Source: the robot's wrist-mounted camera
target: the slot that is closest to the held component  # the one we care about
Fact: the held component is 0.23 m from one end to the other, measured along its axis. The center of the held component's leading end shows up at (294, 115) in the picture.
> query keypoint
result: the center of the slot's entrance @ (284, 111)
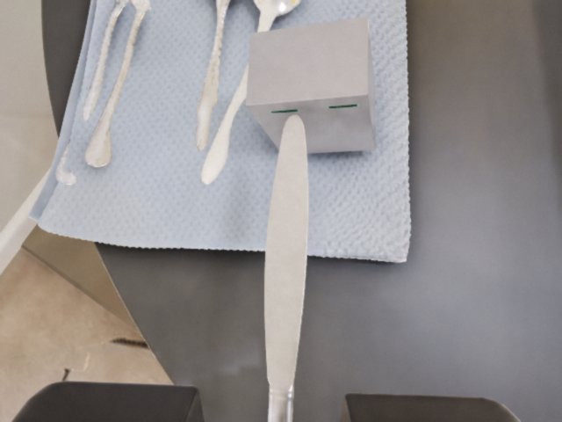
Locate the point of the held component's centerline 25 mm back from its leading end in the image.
(292, 167)

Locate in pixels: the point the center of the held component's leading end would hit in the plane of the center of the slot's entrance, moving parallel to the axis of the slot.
(294, 106)

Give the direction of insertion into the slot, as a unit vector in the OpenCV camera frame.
[0.05, -0.97, 0.22]

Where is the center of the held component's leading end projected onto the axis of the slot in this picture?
(284, 119)

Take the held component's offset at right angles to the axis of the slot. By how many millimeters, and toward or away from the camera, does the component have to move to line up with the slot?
5.5 mm away from the camera.

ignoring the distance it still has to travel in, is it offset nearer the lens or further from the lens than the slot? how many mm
nearer the lens, 5.5 mm

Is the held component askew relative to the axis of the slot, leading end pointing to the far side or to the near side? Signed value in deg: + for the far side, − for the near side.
1
